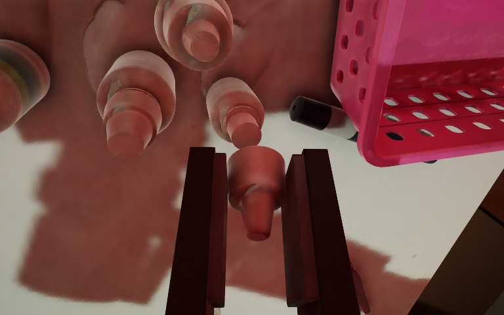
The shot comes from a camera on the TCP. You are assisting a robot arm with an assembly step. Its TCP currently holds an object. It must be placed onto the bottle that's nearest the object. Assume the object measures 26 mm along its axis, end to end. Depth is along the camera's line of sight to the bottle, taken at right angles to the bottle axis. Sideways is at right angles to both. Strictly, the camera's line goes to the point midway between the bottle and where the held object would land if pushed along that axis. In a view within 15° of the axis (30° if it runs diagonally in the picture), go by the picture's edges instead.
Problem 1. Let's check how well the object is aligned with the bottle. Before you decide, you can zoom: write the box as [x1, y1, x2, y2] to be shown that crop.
[130, 80, 330, 280]
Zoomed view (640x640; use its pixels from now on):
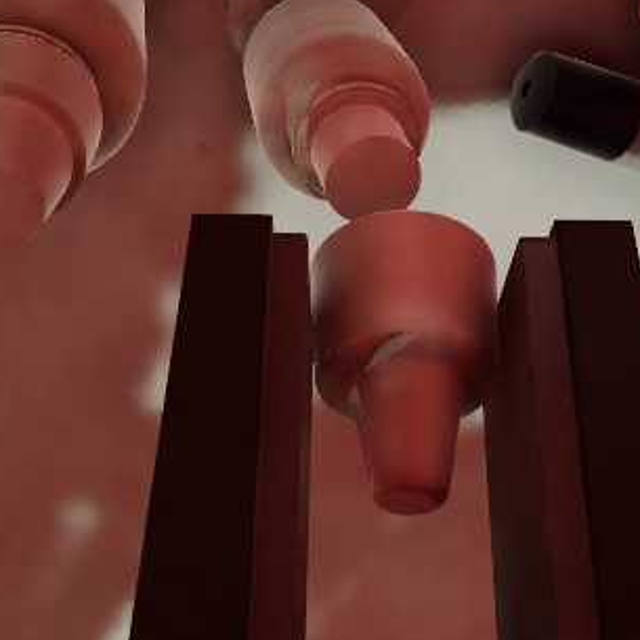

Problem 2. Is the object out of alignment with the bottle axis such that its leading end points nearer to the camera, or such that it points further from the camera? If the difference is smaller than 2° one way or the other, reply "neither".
Nearer

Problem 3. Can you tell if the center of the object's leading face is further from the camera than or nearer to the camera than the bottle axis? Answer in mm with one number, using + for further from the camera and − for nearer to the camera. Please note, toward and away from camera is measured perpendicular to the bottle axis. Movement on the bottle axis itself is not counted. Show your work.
Leading end at (402, 269), bottle at (373, 181)
Gap along the axis ≈ 28.5 mm
Pushed straight on, it lands at (351, 154)
Its miss has a component of 33.7 px nearer to the camera
Scale that way ≈ 6.93 px/mm
Offset = 33.7 / 6.93 = 4.9 mm
Final answer: -4.9

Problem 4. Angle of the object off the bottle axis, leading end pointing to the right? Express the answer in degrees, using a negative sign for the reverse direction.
17
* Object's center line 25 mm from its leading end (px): (410, 494)
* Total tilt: 22°
